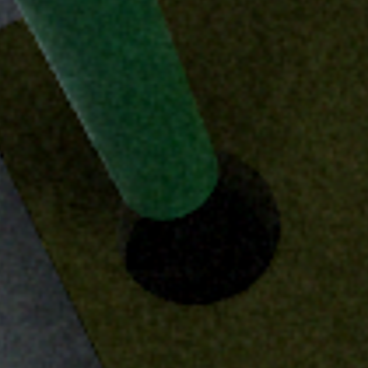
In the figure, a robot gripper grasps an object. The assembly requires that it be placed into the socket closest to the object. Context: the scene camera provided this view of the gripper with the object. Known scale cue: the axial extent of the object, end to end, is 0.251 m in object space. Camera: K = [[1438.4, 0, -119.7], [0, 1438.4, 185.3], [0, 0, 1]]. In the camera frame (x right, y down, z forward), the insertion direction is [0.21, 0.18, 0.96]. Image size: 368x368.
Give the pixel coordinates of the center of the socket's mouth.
(196, 226)

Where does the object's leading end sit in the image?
(167, 175)

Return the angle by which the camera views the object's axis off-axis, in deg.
25°

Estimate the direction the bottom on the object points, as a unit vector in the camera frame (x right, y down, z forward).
[0.34, 0.39, 0.86]

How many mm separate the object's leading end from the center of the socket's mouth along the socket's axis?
Hard to tell when looking along the axis: roughly 0 to 8 mm. A look from the side would settle it.

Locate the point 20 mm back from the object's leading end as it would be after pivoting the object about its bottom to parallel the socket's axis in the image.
(161, 119)

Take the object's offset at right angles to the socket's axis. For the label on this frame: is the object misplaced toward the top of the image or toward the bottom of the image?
Top

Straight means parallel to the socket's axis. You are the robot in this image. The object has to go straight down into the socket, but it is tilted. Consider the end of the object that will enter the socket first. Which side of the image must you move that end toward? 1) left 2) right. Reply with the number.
1

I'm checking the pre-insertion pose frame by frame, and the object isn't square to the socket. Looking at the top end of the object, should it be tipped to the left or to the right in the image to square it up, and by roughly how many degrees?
To the right, about 8°

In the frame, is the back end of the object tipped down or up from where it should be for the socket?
up

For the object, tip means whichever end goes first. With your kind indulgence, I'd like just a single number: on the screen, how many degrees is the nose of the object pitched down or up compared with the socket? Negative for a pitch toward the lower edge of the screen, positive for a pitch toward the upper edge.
-13°
